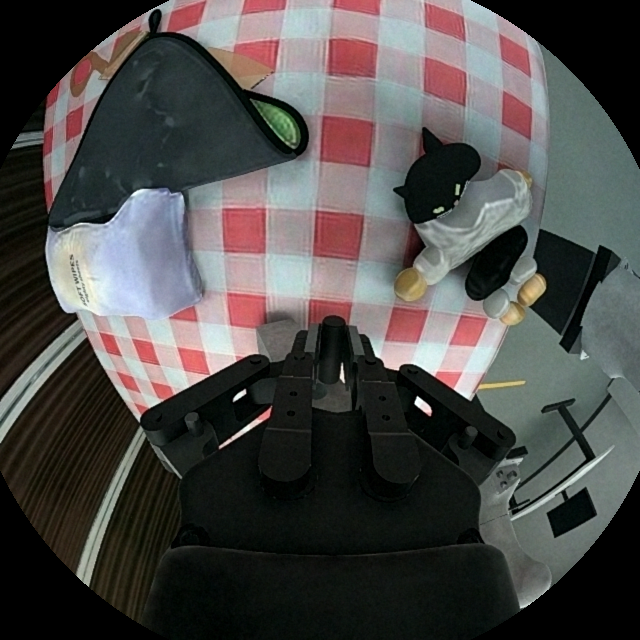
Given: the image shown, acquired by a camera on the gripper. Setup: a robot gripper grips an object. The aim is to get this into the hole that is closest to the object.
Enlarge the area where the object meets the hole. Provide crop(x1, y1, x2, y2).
crop(260, 320, 370, 430)
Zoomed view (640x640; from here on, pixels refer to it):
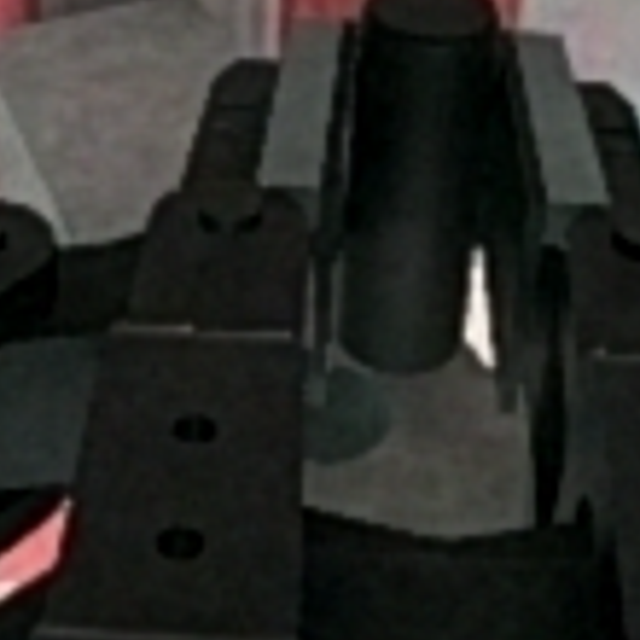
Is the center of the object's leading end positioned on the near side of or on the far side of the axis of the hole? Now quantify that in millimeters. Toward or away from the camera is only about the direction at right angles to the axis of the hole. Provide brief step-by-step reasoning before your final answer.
Leading end at (399, 329), hole at (324, 411)
Gap along the axis ≈ 11.2 mm
Pushed straight in, it lands at (392, 396)
Its miss has a component of 20.1 px to the far side
Scale that way ≈ 6.21 px/mm
Offset = 20.1 / 6.21 = 3.2 mm
Answer: Far side, 3.2 mm
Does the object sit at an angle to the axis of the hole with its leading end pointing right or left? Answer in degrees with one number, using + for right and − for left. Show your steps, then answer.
Leading end at (399, 329)
30 mm back along its center line: (422, 111)
If it were straight, that would be at (419, 114)
The difference has a component of 2.3 px right
At about 9.98 px/mm, that's 2.3 / 9.98 = 0.2 mm
Its back end leans asin(0.2 / 30) = 0° that way
Answer: 0
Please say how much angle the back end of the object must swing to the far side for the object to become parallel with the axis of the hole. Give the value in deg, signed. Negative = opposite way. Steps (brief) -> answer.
Leading end at (399, 329)
30 mm back along its center line: (422, 111)
If it were straight, that would be at (419, 114)
The difference has a component of 3.4 px to the far side
At about 5.8 px/mm, that's 3.4 / 5.8 = 0.6 mm
Its back end leans asin(0.6 / 30) = 1° that way, so its leading end points to the near side
Answer: -1
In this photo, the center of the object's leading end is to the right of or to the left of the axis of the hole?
Right
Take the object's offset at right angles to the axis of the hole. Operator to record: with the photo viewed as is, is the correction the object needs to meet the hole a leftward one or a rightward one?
Leftward
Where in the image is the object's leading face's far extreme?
(401, 285)
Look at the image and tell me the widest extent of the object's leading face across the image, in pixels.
133 px
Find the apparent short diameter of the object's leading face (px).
90 px
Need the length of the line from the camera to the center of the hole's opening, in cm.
16.7 cm
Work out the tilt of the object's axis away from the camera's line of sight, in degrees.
47°
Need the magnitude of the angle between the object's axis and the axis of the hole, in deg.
1°
